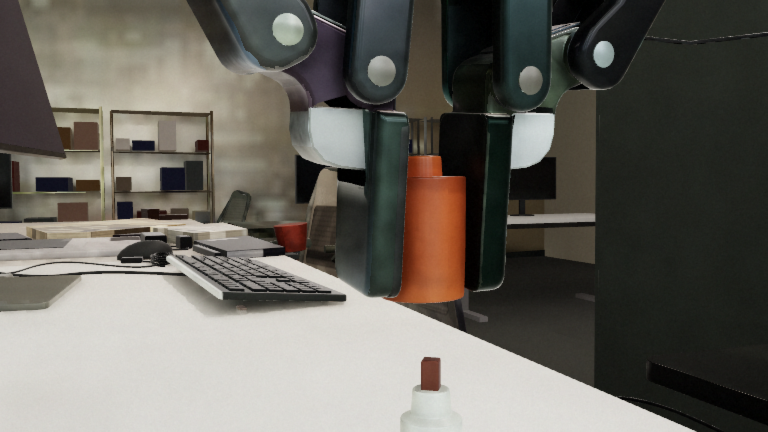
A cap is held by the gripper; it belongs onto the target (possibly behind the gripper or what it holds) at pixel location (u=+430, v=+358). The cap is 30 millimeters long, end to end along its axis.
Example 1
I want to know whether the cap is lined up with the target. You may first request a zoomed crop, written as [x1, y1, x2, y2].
[270, 160, 520, 410]
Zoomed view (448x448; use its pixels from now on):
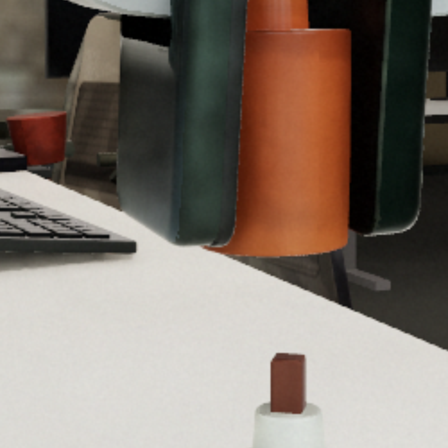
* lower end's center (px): (272, 244)
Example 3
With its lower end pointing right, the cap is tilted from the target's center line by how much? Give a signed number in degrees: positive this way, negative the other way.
1
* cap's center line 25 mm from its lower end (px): (268, 37)
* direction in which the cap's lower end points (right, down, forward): [0.02, 1.00, 0.05]
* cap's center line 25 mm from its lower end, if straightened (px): (271, 37)
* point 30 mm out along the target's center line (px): (287, 91)
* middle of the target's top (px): (288, 356)
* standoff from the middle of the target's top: 11.1 mm
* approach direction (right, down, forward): [0.01, 1.00, 0.04]
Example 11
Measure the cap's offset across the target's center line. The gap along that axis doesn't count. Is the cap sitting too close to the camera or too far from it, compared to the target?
Too far
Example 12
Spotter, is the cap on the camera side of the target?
No
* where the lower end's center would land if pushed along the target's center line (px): (272, 335)
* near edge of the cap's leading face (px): (271, 257)
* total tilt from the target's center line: 1°
